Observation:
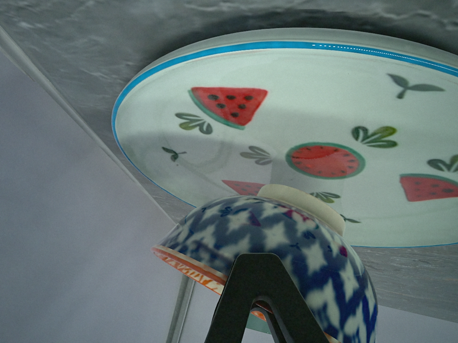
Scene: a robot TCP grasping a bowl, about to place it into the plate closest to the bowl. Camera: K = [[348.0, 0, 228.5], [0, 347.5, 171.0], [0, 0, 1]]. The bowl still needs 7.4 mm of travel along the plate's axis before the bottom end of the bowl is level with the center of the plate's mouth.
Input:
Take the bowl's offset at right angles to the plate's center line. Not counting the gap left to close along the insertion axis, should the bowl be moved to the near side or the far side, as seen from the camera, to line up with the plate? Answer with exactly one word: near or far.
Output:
near
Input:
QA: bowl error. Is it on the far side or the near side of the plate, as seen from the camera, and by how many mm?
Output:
Far side, 8.7 mm
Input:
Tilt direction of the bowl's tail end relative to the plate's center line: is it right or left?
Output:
Left
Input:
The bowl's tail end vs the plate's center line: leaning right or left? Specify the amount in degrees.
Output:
15° left
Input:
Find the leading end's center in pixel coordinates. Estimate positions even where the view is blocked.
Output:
(301, 207)
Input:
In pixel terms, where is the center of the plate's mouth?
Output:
(305, 189)
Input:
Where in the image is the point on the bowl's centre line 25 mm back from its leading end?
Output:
(282, 248)
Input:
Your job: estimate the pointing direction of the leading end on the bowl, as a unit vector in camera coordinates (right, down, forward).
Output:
[0.47, -0.82, 0.33]
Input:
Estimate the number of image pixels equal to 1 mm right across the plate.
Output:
1.9
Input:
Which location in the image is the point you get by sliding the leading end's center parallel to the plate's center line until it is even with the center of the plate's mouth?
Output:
(303, 195)
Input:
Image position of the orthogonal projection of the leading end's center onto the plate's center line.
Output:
(303, 202)
